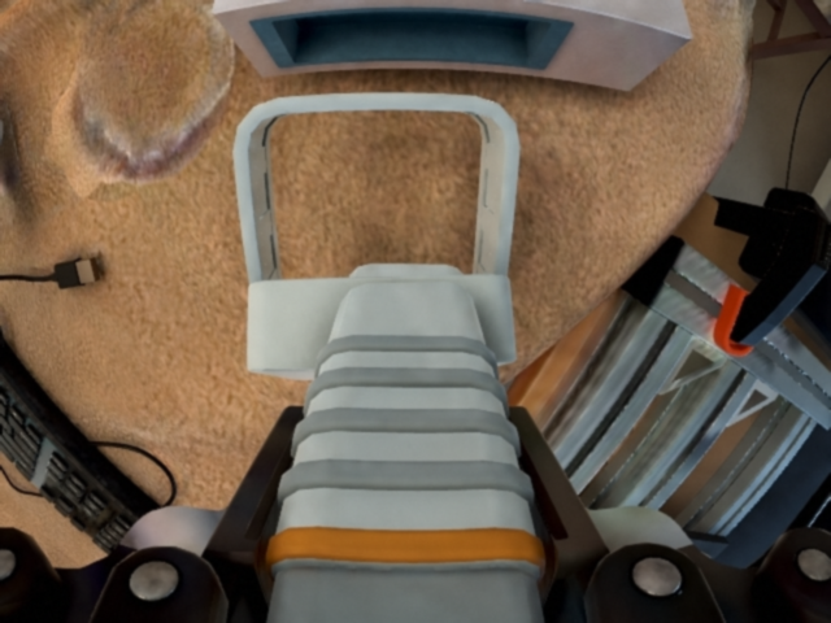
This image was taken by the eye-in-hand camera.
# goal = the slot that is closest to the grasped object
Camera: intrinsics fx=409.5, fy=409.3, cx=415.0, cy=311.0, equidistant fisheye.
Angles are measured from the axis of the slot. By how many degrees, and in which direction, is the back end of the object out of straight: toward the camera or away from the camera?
24°, away from the camera
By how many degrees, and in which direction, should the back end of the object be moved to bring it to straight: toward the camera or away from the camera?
24°, toward the camera
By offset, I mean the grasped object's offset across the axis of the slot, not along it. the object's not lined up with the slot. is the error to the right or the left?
to the left
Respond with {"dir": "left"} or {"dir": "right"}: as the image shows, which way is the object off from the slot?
{"dir": "left"}
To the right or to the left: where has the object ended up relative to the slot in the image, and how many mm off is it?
To the left, 9.3 mm
